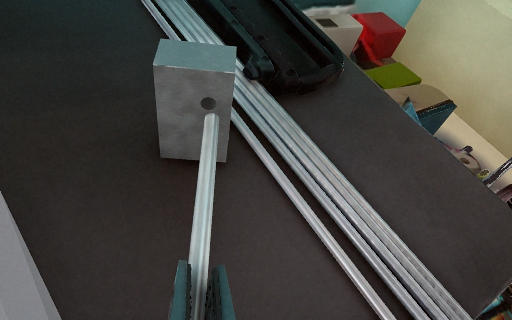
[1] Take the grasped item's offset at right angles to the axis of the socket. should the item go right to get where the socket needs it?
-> no
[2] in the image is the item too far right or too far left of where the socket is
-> too far right
